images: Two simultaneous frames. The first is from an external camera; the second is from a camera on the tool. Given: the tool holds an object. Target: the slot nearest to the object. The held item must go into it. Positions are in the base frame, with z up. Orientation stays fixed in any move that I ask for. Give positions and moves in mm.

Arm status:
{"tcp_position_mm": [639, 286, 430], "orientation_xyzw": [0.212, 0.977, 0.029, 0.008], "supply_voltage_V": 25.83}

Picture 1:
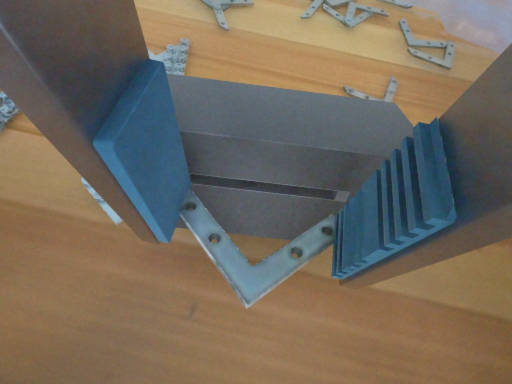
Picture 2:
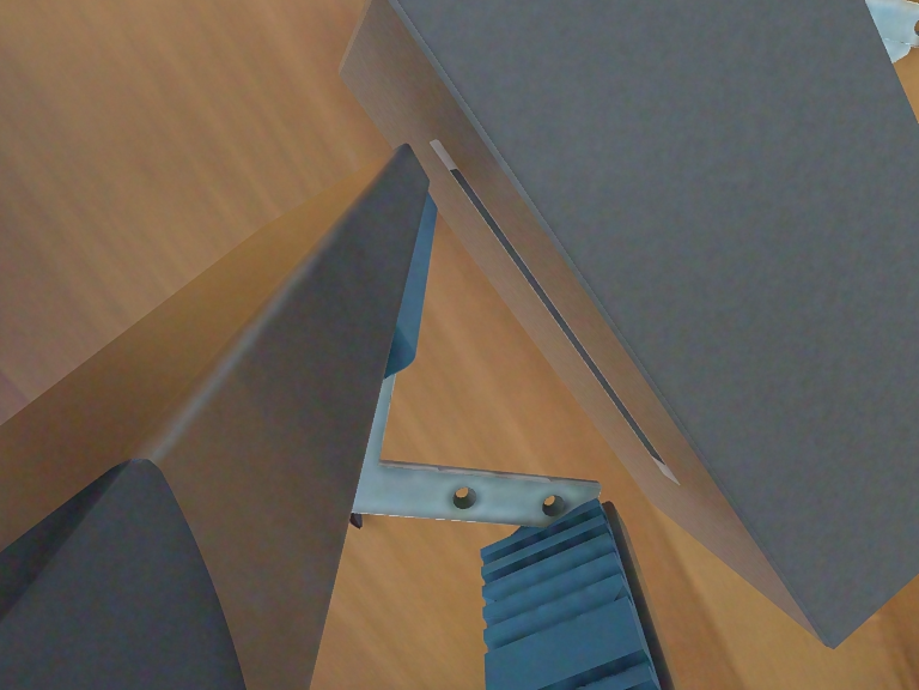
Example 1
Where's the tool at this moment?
[639, 286, 430]
